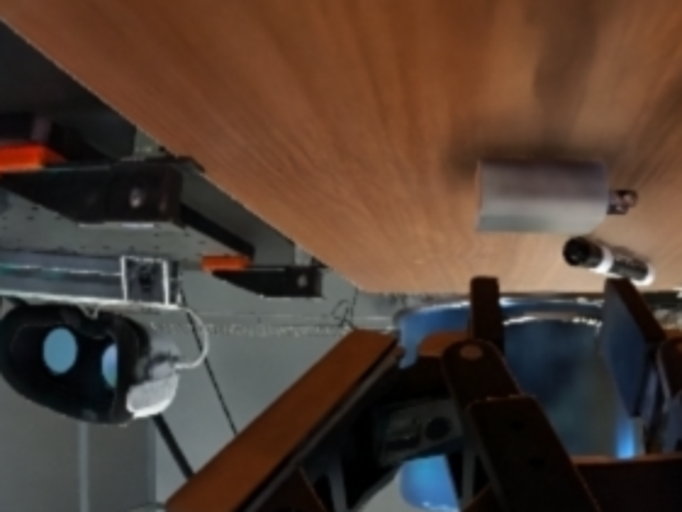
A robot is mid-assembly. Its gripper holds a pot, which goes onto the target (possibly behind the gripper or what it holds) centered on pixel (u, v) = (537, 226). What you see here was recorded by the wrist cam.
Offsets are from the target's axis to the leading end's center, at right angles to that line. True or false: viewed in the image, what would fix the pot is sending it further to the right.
True
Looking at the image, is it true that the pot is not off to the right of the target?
Yes
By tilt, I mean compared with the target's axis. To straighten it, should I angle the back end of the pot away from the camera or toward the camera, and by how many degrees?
Away from the camera, 4.8 degrees
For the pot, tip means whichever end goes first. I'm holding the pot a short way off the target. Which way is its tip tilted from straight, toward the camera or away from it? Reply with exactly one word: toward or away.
away
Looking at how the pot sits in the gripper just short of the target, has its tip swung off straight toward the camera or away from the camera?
Its tip has swung 4.8° away from the camera.
